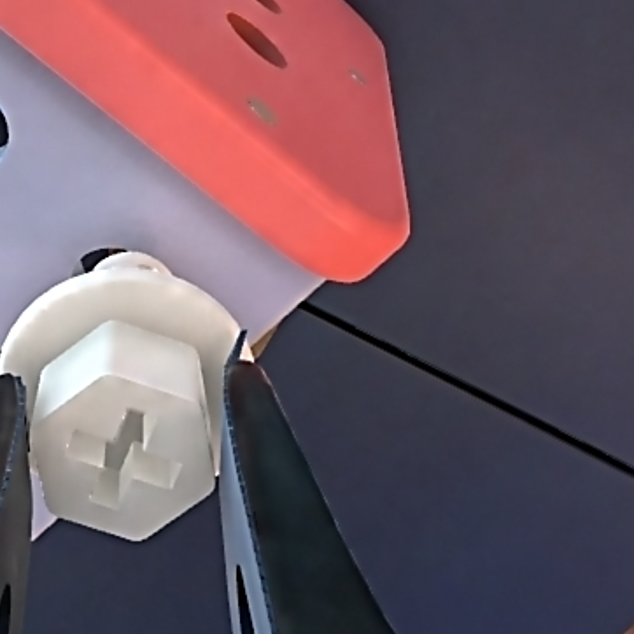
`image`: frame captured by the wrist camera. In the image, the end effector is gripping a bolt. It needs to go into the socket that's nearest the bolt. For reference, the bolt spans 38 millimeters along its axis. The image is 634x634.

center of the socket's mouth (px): (115, 289)
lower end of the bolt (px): (128, 285)
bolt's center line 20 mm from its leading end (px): (124, 363)
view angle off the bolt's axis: 29.5°
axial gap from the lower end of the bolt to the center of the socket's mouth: 4.4 mm
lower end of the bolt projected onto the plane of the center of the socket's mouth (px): (133, 269)
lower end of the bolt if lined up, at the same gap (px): (110, 306)
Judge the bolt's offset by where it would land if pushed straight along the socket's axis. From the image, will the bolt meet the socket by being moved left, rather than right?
Yes
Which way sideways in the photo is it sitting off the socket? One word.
right
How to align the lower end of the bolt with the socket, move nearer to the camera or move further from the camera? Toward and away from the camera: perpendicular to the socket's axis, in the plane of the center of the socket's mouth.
further
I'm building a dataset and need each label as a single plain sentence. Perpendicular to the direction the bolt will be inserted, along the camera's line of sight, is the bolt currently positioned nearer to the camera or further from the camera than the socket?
It is positioned nearer to the camera.
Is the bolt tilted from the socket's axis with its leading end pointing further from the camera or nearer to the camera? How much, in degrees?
further, 7.0°
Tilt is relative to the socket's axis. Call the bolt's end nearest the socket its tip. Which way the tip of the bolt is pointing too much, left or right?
It points too much to the left.
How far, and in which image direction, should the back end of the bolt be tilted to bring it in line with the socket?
6.0° to the left
